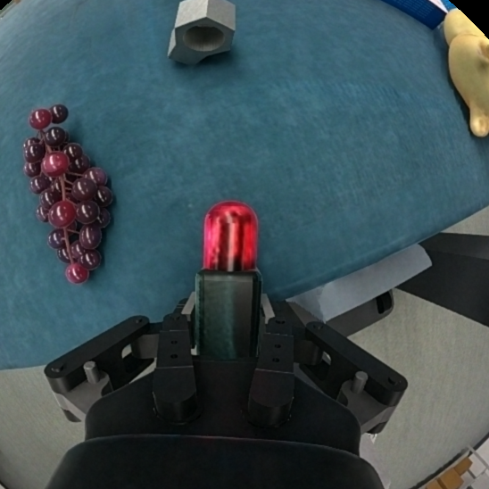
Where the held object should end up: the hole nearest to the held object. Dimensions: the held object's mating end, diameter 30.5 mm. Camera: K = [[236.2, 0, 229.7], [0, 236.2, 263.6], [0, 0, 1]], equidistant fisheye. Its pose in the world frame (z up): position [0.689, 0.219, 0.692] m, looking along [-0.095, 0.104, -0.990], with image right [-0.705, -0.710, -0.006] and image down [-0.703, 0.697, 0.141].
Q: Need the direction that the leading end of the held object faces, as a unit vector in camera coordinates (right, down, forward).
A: [0.03, -0.99, -0.13]

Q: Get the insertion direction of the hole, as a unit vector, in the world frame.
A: [0.70, -0.71, 0.00]

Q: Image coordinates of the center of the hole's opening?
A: (203, 38)

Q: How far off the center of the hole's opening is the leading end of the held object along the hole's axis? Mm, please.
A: 132 mm

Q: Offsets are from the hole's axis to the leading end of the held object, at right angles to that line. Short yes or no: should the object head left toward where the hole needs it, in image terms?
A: Yes

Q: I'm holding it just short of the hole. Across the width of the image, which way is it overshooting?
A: To the right.

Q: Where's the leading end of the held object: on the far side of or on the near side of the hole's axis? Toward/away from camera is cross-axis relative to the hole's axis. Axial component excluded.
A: Near side

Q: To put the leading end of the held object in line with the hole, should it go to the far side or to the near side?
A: Far side

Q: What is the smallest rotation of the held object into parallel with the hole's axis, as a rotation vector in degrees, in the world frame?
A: [-1, -1, 1]

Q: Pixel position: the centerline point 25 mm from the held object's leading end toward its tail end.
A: (230, 244)

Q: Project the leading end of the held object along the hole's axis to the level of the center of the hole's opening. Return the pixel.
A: (233, 35)

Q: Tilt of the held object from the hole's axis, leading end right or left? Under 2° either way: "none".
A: none

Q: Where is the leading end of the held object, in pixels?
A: (232, 201)

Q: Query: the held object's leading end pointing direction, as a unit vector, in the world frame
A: [0.69, -0.73, -0.02]

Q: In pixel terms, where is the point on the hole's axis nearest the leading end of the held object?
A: (195, 202)

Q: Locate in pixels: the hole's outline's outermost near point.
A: (203, 24)
